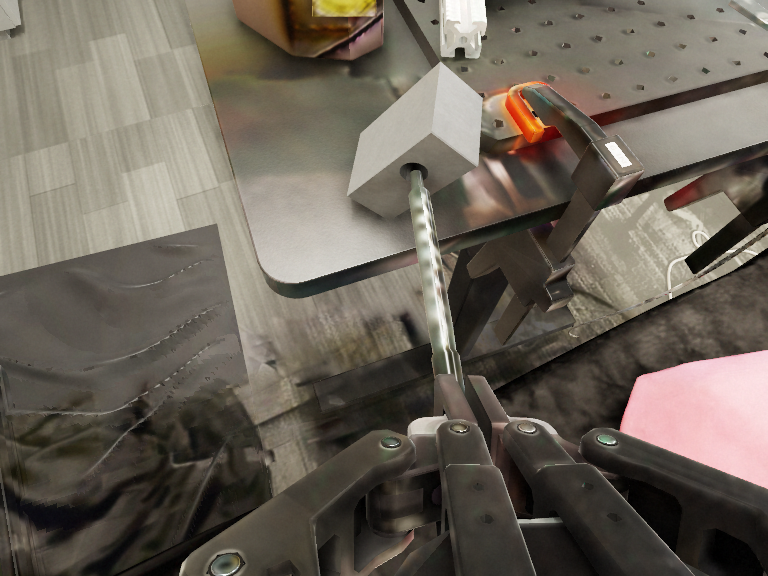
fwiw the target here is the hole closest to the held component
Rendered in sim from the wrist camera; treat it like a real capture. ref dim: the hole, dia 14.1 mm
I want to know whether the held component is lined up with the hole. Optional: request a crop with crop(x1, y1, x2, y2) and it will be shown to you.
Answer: crop(370, 110, 470, 210)
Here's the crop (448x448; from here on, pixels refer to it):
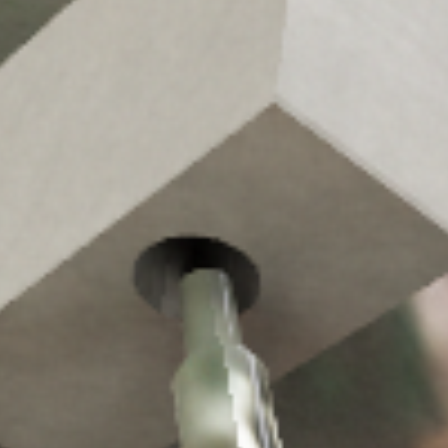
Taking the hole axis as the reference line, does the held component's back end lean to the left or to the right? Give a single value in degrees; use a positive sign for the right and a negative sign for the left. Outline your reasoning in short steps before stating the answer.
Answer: Leading end at [204, 287]
10 mm back along its center line: [215, 358]
If it were straight, that would be at [194, 360]
The difference has a component of 21.1 px to the right
At about 9.35 px/mm, that's 21.1 / 9.35 = 2.3 mm
Its back end leans asin(2.3 / 10) = 13° that way, so its leading end points to the left
Final answer: 13
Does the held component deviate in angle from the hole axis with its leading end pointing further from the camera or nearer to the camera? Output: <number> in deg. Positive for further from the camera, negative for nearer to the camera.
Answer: 3
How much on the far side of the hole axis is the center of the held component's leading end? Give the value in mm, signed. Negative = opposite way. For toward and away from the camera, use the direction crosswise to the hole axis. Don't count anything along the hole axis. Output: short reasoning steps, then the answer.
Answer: Leading end at [204, 287], hole at [196, 280]
Gap along the axis ≈ 0.9 mm
Pushed straight in, it lands at [205, 281]
Its miss has a component of 0.3 px nearer to the camera
Scale that way ≈ 6.15 px/mm
Offset = 0.3 / 6.15 = 0.0 mm
Final answer: 0.0
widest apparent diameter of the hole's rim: 130 px
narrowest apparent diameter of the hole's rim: 87 px
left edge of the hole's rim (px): [131, 271]
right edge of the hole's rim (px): [261, 289]
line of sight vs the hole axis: 49 degrees
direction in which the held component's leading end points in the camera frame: [-0.09, -0.87, 0.48]
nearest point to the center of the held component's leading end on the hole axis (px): [195, 286]
